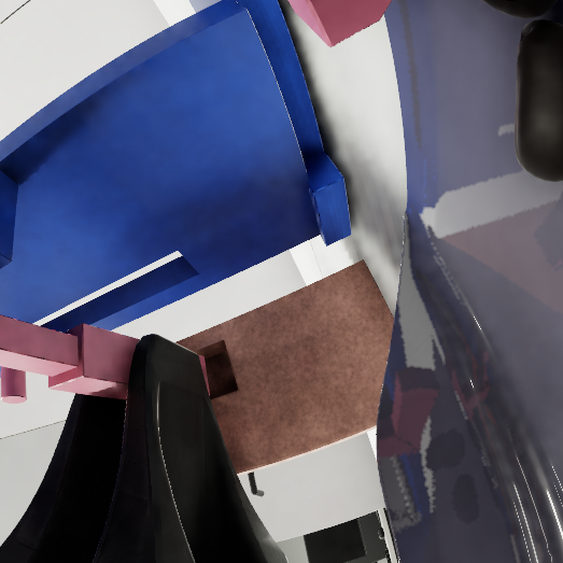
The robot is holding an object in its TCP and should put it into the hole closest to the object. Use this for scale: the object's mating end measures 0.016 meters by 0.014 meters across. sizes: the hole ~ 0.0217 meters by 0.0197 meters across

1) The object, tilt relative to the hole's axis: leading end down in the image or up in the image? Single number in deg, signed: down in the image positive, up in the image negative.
-10
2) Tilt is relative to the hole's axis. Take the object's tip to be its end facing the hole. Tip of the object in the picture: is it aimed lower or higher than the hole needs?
higher
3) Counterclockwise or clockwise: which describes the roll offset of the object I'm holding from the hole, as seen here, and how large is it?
Clockwise, 7°.
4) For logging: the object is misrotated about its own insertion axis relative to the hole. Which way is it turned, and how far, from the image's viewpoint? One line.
clockwise 7 degrees
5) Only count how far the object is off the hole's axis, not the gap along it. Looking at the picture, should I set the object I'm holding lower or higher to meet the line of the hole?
higher
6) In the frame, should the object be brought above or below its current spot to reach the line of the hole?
Above
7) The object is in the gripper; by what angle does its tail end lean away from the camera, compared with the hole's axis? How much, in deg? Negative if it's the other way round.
10
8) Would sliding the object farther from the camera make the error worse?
Yes
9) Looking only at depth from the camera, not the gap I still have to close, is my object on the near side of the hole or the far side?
It's on the far side.
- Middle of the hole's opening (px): (203, 374)
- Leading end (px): (189, 381)
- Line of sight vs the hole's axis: 26°
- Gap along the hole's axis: 4.8 mm
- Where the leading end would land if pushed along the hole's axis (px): (194, 383)
